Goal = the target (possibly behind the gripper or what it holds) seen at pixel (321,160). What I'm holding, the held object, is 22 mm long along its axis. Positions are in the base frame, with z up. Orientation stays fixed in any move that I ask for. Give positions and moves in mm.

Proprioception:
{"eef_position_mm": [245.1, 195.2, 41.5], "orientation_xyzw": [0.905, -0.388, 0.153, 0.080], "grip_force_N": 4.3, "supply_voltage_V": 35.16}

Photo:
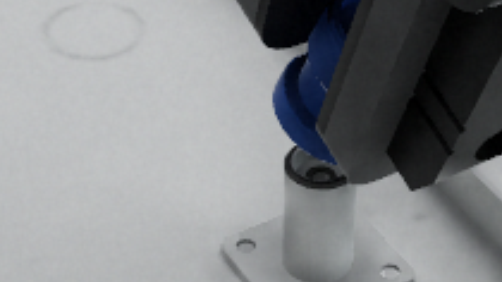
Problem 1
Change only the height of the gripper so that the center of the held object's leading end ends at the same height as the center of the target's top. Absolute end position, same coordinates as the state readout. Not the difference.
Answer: [245.1, 195.2, 37.4]

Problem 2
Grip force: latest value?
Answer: 4.3 N

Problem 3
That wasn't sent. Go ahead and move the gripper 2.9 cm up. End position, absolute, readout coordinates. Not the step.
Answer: [245.1, 195.2, 70.5]
